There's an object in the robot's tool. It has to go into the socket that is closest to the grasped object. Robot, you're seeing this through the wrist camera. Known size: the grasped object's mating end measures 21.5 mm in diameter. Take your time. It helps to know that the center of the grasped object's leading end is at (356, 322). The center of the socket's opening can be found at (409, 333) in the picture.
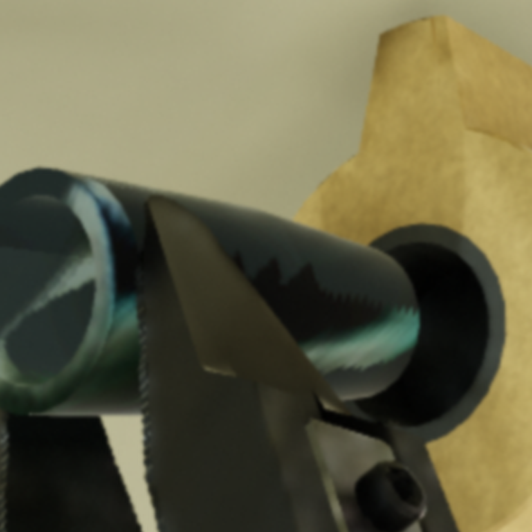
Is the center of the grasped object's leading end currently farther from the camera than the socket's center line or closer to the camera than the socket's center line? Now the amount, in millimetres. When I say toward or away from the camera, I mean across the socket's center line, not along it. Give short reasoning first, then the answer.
Leading end at (356, 322), socket at (409, 333)
Gap along the axis ≈ 7.8 mm
Pushed straight in, it lands at (393, 332)
Its miss has a component of 15.2 px farther from the camera
Scale that way ≈ 6.27 px/mm
Offset = 15.2 / 6.27 = 2.4 mm
So: Farther, 2.4 mm
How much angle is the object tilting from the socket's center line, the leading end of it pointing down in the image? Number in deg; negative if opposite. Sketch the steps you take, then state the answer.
Leading end at (356, 322)
50 mm back along its center line: (46, 291)
If it were straight, that would be at (46, 233)
The difference has a component of 55.4 px down in the image
At about 10.31 px/mm, that's 55.4 / 10.31 = 5.4 mm
Its rear end leans asin(5.4 / 50) = 6° that way, so its leading end points up in the image
So: -6
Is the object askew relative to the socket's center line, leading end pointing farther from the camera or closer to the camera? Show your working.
If it were straight, the object would be seen about 39° from end-on
It's seen about 37° from end-on
Its rear end leans 39 - 37 = 2° closer to the camera, so its leading end points farther from the camera
So: Farther
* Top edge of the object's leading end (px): (372, 246)
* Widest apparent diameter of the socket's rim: 188 px
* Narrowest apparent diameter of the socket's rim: 150 px
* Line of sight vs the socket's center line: 37 deg
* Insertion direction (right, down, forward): [0.64, 0.23, 0.73]
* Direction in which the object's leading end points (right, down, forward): [0.63, 0.12, 0.77]
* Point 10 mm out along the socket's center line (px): (361, 319)
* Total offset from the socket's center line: 2.5 mm
